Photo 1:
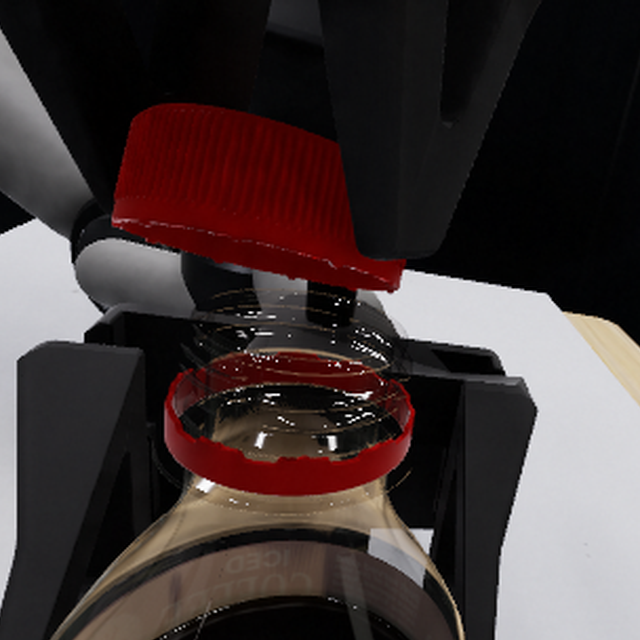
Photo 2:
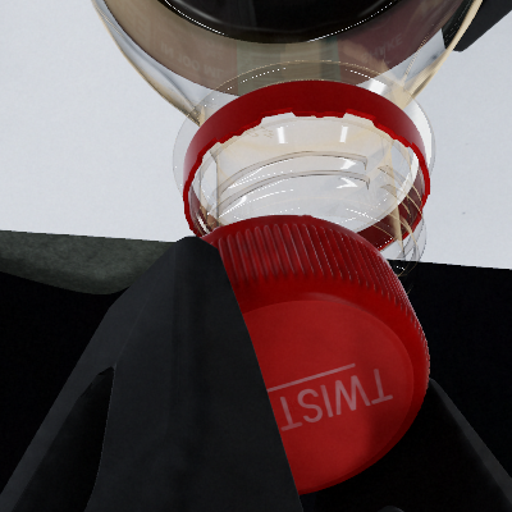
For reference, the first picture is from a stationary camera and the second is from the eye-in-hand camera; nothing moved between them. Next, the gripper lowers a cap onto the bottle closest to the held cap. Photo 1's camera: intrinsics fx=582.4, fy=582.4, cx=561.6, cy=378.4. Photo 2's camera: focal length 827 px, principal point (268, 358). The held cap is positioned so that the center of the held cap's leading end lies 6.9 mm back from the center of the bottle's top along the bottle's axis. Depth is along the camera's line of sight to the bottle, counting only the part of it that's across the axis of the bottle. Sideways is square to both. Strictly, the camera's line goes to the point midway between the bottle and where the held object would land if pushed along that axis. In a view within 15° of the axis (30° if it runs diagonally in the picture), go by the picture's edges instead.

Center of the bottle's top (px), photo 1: (307, 321)

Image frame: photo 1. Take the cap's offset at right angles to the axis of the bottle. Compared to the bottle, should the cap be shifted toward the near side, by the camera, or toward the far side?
Toward the far side, 0.7 mm.

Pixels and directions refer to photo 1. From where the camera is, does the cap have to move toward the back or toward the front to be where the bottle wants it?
back
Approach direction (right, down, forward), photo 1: [-0.26, 0.89, 0.38]
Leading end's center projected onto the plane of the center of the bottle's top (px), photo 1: (265, 319)
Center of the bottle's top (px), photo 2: (311, 278)
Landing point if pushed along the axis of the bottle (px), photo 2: (269, 281)
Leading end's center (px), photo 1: (269, 265)
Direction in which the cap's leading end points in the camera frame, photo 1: [-0.18, 0.98, -0.01]

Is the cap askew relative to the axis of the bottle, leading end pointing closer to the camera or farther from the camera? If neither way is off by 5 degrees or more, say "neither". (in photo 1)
Closer

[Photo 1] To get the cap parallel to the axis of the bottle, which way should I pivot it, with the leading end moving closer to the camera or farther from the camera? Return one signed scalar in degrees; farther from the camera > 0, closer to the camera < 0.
23

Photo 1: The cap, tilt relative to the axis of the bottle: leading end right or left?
Left

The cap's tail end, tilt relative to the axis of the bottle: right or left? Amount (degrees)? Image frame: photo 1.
5 degrees right
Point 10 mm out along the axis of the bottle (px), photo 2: (316, 353)

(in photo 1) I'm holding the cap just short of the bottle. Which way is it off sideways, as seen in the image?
Left.

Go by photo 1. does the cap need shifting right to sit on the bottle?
yes
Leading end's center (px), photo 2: (271, 331)

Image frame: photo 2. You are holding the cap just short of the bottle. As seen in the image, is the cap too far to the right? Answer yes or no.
No

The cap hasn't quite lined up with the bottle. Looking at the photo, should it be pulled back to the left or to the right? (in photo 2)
It should be pulled back to the right.
